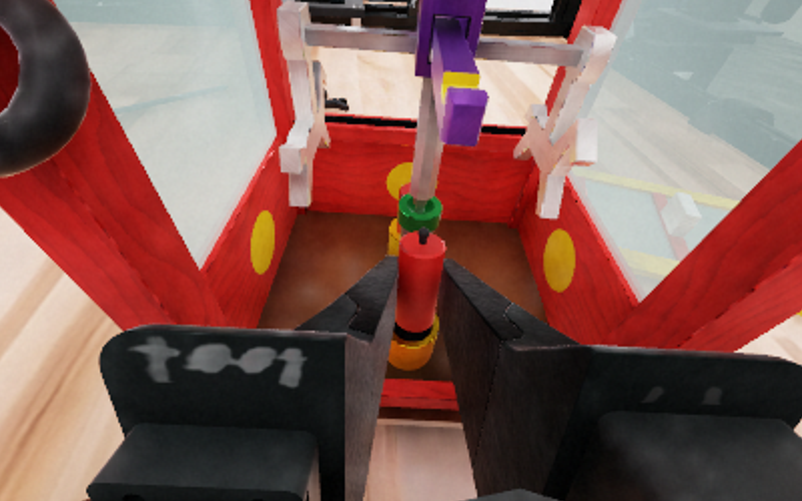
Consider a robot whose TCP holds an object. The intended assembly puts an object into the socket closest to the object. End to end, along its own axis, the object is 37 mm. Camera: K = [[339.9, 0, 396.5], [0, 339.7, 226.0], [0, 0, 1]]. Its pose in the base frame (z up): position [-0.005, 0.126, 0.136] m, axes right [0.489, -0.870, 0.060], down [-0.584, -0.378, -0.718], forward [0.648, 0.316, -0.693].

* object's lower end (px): [413, 317]
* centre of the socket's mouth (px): [411, 321]
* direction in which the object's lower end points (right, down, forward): [-0.06, 0.85, 0.53]
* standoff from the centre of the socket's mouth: 4.2 mm
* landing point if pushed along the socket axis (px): [412, 323]
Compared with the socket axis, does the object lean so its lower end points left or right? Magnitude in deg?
2° right
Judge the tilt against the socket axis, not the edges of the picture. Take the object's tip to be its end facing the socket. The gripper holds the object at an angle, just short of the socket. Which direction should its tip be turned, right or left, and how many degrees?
Left, 2 degrees
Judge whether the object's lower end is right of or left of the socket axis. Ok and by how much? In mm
0.6 mm right
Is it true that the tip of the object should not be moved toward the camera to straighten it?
Yes
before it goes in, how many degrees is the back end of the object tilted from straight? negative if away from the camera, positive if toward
-12°
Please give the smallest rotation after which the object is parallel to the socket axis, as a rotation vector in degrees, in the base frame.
[6, -10, 0]
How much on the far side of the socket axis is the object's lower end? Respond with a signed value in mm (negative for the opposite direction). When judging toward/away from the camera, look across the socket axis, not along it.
-0.8
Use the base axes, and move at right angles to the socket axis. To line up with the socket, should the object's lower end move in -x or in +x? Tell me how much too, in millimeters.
0.6 mm +x
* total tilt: 12°
